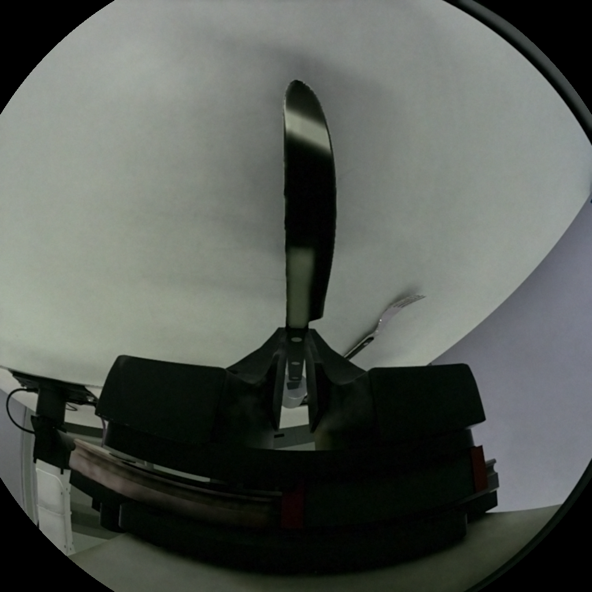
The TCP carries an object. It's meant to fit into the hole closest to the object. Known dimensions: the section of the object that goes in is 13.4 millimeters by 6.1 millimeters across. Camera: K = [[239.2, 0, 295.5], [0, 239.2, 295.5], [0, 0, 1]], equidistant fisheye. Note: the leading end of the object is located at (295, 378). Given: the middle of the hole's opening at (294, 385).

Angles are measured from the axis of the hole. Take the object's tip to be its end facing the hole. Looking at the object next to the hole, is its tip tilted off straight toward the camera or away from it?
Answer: Its tip is tilted off away from the camera.
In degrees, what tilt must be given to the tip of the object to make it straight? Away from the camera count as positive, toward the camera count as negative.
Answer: -7.6°
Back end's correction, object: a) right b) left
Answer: a
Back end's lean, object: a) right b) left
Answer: b
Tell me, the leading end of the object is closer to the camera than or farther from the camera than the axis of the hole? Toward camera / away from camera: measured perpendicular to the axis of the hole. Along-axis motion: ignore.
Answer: farther
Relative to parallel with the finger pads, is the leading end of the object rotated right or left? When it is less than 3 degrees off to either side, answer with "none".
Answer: none
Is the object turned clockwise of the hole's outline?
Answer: Yes.
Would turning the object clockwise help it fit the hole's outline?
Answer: No.
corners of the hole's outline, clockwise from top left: (286, 382), (301, 380), (303, 387), (287, 390)
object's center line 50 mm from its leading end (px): (295, 363)
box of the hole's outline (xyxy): [286, 380, 303, 390]
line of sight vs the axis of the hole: 20.2 degrees
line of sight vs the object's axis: 14.6 degrees
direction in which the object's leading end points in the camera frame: [-0.02, 0.56, 0.83]
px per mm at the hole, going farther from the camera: 0.9
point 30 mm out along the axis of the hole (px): (298, 374)
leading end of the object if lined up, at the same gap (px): (294, 384)
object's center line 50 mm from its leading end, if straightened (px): (302, 357)
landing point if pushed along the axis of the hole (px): (294, 379)
